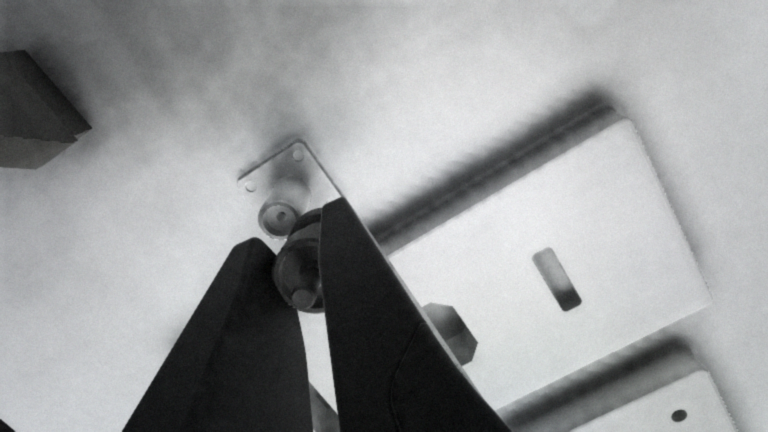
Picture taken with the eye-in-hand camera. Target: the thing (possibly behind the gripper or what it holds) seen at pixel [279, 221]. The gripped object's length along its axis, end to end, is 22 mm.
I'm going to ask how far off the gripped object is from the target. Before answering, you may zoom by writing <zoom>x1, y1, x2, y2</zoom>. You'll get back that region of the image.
<zoom>240, 160, 460, 380</zoom>
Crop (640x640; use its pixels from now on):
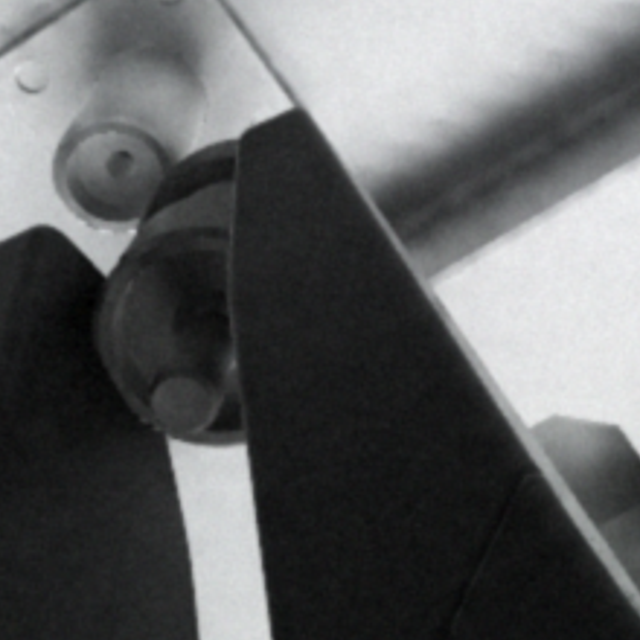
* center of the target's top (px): [114, 177]
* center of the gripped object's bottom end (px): [256, 242]
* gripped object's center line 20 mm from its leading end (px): [191, 383]
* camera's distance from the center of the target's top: 9.8 cm
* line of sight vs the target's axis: 24°
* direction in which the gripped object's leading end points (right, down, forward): [0.07, -0.31, 0.95]
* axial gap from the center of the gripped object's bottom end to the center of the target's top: 1.5 mm
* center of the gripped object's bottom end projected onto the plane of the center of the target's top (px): [258, 233]
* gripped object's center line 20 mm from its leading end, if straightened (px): [223, 402]

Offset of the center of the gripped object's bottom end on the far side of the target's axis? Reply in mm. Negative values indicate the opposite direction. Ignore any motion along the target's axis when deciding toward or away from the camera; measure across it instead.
+0.7

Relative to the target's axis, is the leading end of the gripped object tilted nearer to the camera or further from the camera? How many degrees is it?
further, 1°

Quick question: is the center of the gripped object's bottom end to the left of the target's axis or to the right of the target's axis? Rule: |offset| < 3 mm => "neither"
right

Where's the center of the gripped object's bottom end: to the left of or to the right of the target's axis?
right
